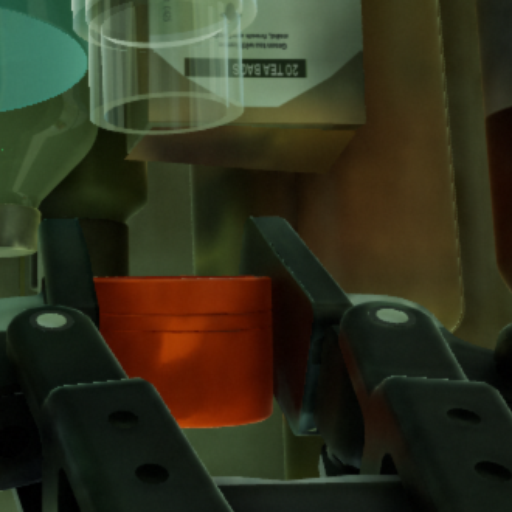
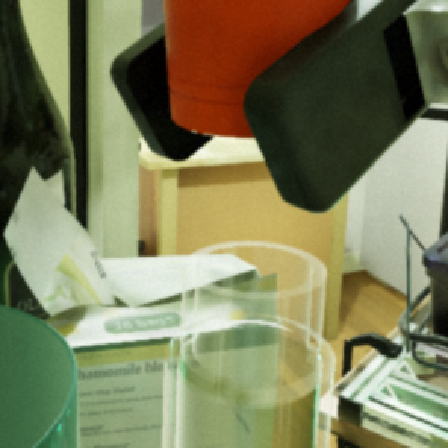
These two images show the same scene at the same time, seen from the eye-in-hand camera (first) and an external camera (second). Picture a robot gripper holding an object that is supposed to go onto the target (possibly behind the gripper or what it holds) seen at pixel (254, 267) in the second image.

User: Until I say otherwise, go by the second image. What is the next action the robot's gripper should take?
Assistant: Swing the object's rear end 5° right and 5° away from the camera, pivoting on its leading end. Then push it straight on.
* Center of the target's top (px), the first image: (165, 114)
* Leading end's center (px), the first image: (172, 277)
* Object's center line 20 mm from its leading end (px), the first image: (174, 397)
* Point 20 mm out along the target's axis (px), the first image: (169, 229)
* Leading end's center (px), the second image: (264, 112)
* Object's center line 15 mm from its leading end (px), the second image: (261, 23)
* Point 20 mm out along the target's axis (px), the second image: (260, 158)
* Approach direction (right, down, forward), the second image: [-0.05, 0.97, 0.22]
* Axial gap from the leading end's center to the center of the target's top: 28.2 mm
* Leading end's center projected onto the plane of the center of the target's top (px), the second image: (256, 267)
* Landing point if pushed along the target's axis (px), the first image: (167, 114)
